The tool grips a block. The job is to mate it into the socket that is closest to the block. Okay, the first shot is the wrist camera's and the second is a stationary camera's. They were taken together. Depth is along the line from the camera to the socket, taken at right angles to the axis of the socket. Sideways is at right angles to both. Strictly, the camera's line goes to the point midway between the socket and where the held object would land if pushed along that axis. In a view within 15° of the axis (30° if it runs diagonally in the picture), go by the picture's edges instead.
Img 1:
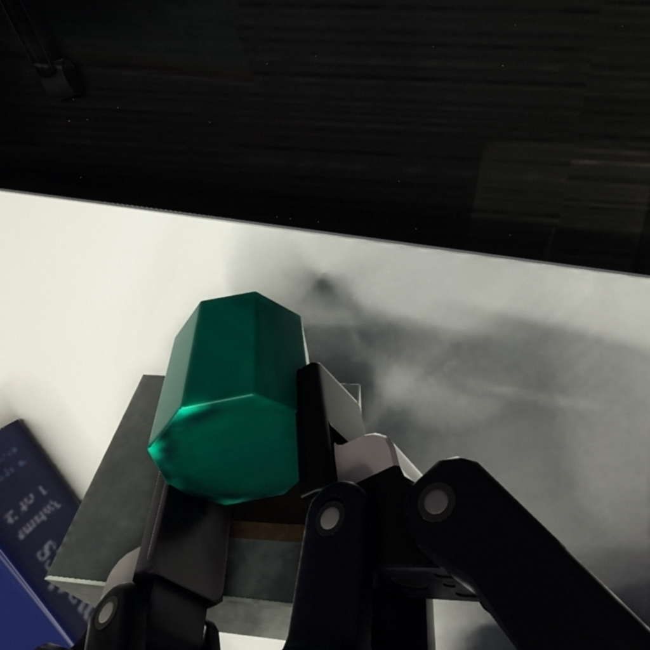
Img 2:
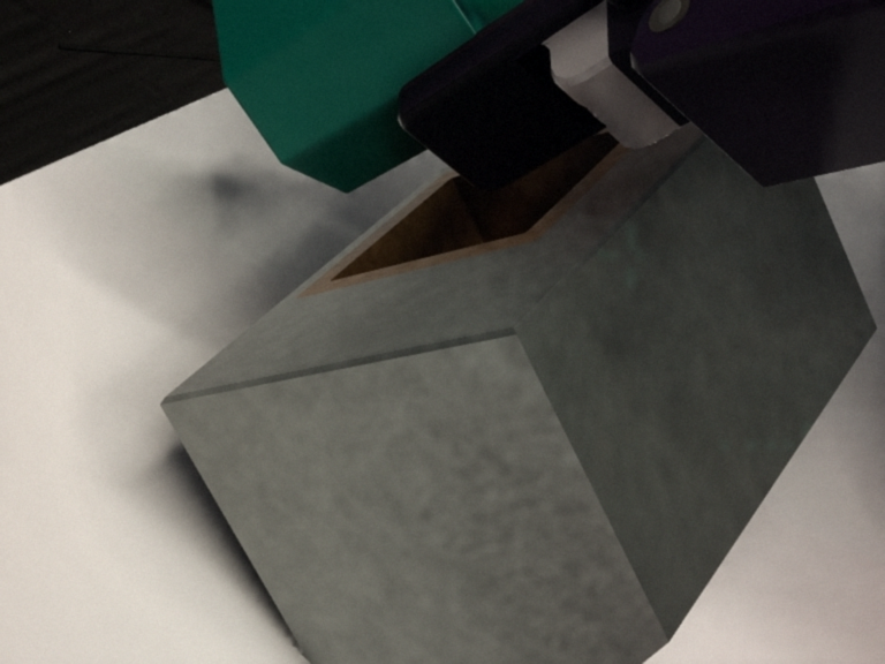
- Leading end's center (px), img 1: (255,438)
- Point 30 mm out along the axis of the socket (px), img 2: (402,34)
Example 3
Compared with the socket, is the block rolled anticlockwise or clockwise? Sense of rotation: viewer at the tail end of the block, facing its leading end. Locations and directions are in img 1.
Anticlockwise
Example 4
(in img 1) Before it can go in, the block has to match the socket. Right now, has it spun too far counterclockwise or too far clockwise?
counterclockwise
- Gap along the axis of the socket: 13.8 mm
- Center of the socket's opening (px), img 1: (265,454)
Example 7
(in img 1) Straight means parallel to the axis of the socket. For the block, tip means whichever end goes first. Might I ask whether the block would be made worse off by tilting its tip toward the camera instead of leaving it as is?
Yes
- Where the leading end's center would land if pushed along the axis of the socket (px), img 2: (493,200)
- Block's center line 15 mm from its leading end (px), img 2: (404,44)
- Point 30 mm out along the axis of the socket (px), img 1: (246,400)
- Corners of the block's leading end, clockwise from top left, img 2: (381,154), (574,46), (543,88), (341,199)
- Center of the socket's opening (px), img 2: (484,202)
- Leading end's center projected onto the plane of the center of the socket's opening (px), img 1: (264,460)
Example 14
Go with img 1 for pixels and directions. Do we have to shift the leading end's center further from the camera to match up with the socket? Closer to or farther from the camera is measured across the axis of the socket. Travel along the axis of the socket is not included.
Yes
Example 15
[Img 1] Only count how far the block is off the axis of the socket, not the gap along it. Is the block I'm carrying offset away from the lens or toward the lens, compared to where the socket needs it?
It's offset toward the lens.
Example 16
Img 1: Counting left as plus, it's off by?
1.0 mm
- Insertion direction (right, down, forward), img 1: [0.08, 0.69, 0.72]
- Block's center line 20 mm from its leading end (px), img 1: (239,392)
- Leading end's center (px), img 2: (456,124)
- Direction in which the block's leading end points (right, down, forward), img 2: [0.55, 0.80, 0.25]
